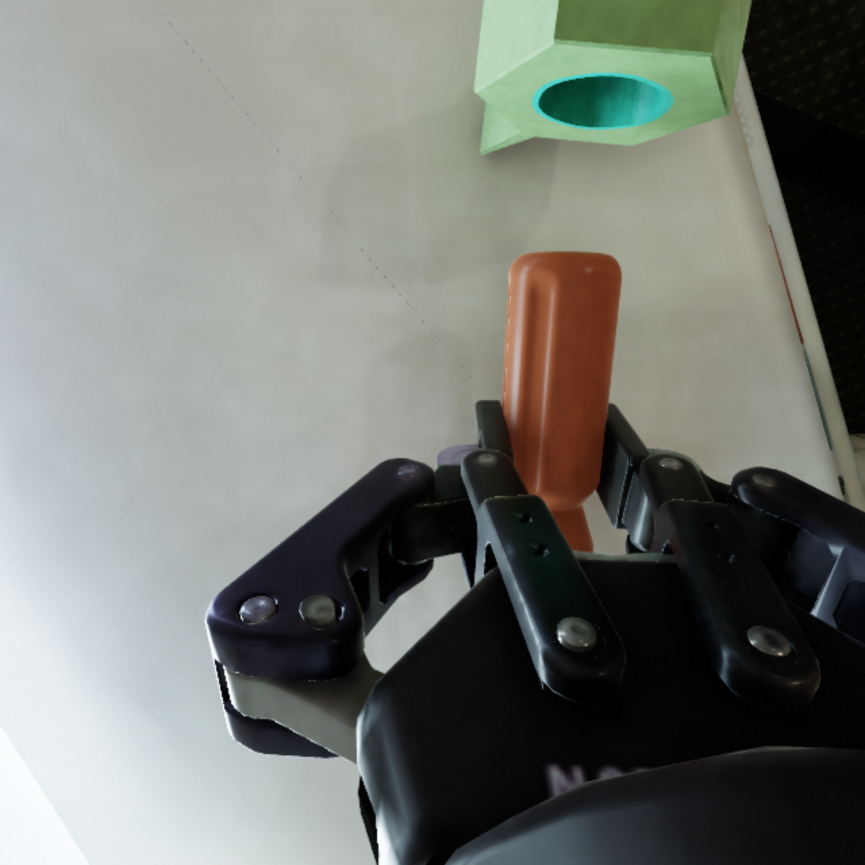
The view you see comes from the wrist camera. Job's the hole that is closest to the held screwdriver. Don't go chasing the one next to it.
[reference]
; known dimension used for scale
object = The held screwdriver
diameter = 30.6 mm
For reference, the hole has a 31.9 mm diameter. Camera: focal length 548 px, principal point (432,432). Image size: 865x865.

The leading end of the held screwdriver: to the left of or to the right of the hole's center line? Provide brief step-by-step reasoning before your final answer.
Leading end at (565,254), hole at (600,104)
Gap along the axis ≈ 37.5 mm
Pushed straight in, it lands at (587,105)
Its miss has a component of 12.6 px to the left
Scale that way ≈ 3.98 px/mm
Offset = 12.6 / 3.98 = 3.2 mm
Final answer: Left
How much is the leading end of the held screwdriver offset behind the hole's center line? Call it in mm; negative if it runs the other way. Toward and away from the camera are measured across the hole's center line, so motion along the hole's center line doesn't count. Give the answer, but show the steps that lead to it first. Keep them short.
Leading end at (565,254), hole at (600,104)
Gap along the axis ≈ 37.5 mm
Pushed straight in, it lands at (587,105)
Its miss has a component of 0.8 px away from the viewer
Scale that way ≈ 1.61 px/mm
Offset = 0.8 / 1.61 = 0.5 mm
Final answer: 0.5
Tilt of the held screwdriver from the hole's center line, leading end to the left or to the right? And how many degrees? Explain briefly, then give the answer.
Leading end at (565,254)
50 mm back along its center line: (551,433)
If it were straight, that would be at (539,433)
The difference has a component of 12.0 px to the right
At about 3.5 px/mm, that's 12.0 / 3.5 = 3.4 mm
Its rear end leans asin(3.4 / 50) = 4° that way, so its leading end points to the left
Final answer: 4 degrees left
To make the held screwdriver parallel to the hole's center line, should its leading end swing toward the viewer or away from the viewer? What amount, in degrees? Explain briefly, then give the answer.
If it were straight, the held screwdriver would be seen about 82° from end-on
It's seen about 85° from end-on
Its rear end leans 85 - 82 = 3° away from the viewer, so its leading end points toward the viewer
Final answer: 3 degrees away
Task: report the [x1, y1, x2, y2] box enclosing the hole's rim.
[538, 75, 666, 127]
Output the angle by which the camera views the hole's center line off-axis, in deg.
69
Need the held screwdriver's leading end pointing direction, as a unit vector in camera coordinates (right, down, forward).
[0.03, -0.97, -0.23]
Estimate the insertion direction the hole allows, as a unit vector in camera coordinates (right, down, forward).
[0.11, -0.98, -0.19]
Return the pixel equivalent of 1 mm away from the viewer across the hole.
1.6
